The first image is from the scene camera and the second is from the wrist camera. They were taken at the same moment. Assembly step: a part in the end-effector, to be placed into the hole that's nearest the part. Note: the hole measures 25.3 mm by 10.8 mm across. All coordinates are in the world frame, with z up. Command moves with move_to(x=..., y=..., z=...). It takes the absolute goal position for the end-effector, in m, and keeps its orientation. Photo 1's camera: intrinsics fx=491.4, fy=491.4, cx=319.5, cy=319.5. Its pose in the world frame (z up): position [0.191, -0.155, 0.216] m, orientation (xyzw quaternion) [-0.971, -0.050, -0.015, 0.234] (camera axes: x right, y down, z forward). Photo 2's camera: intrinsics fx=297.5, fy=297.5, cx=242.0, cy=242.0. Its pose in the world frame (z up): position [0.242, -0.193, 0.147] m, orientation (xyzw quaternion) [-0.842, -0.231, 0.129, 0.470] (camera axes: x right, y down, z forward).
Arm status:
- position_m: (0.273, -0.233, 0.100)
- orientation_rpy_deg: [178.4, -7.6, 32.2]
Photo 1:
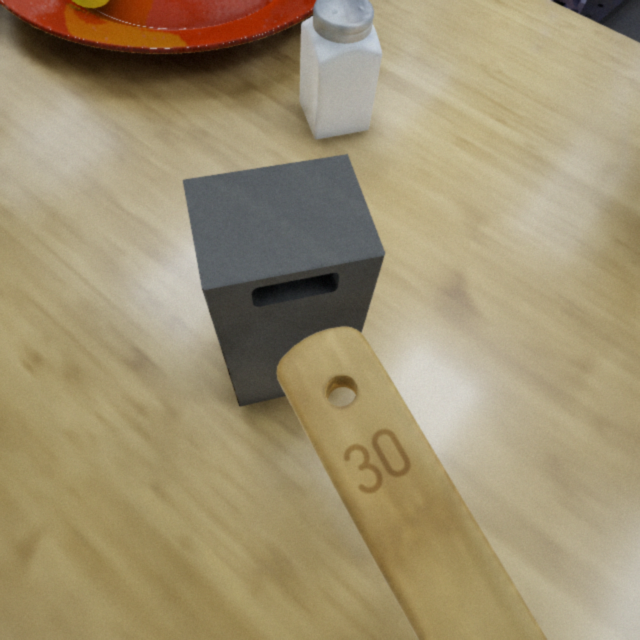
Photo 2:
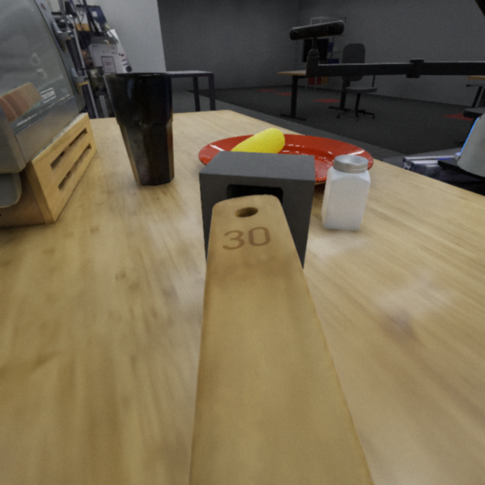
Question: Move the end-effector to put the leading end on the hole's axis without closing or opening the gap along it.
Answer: move_to(x=0.273, y=-0.233, z=0.096)
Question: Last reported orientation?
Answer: [178.4, -7.6, 32.2]
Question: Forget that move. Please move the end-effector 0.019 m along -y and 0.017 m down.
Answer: move_to(x=0.273, y=-0.252, z=0.083)
